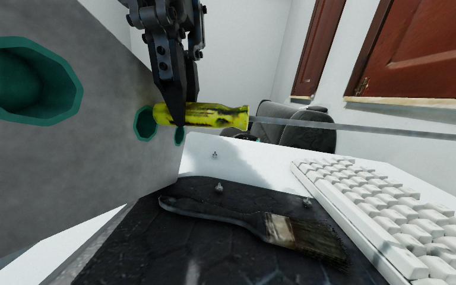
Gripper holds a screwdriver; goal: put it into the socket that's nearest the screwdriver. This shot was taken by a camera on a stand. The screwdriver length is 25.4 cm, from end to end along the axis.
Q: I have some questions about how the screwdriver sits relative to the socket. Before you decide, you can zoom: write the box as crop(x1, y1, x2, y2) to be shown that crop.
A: crop(110, 70, 240, 200)
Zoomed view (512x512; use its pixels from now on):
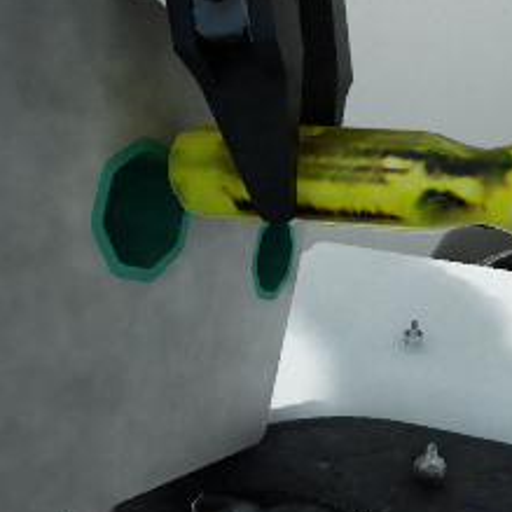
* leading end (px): [187, 169]
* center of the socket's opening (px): [148, 211]
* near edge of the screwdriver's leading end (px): [162, 163]
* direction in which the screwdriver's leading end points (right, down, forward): [-0.99, -0.09, 0.11]
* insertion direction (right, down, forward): [-0.98, -0.17, 0.09]
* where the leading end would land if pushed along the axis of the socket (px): [177, 167]
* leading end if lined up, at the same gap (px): [159, 213]
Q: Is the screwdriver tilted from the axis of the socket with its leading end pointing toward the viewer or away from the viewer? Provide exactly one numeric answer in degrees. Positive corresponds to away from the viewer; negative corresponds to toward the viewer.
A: 1
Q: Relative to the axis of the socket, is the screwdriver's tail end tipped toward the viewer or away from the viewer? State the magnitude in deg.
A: 1° toward
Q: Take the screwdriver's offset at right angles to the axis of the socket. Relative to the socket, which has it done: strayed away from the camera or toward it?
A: away
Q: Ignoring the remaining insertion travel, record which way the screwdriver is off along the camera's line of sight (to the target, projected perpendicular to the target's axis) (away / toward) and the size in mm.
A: Away, 8 mm
